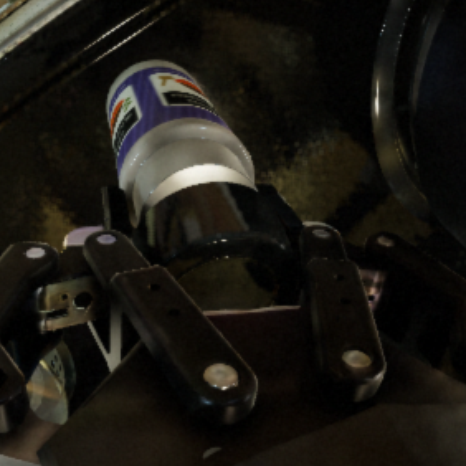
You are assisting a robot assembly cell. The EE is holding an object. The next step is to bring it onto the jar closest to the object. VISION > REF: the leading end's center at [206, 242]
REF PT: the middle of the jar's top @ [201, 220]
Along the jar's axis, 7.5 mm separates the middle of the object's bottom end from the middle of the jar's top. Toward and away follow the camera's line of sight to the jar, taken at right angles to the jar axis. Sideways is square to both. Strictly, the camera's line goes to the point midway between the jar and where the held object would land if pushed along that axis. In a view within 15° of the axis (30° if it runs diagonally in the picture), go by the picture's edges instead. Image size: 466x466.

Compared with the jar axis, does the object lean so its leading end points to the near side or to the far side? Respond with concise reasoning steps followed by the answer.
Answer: Leading end at [206, 242]
20 mm back along its center line: [220, 293]
If it were straight, that would be at [223, 286]
The difference has a component of 6.3 px to the far side
At about 2.69 px/mm, that's 6.3 / 2.69 = 2.3 mm
Its rear end leans asin(2.3 / 20) = 7° that way, so its leading end points to the near side
So: near side
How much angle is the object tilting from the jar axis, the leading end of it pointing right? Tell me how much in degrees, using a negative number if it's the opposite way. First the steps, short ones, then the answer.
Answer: Leading end at [206, 242]
20 mm back along its center line: [220, 293]
If it were straight, that would be at [223, 286]
The difference has a component of 4.6 px left
At about 3.76 px/mm, that's 4.6 / 3.76 = 1.2 mm
Its rear end leans asin(1.2 / 20) = 3° that way, so its leading end points right
So: 3
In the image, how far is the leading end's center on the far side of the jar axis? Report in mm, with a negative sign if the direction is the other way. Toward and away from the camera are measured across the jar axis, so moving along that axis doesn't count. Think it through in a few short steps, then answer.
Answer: Leading end at [206, 242], jar at [201, 220]
Gap along the axis ≈ 7.5 mm
Pushed straight on, it lands at [201, 228]
Its miss has a component of 7.3 px to the far side
Scale that way ≈ 2.63 px/mm
Offset = 7.3 / 2.63 = 2.8 mm
So: 2.8
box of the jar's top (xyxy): [139, 163, 261, 270]
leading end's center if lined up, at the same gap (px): [207, 234]
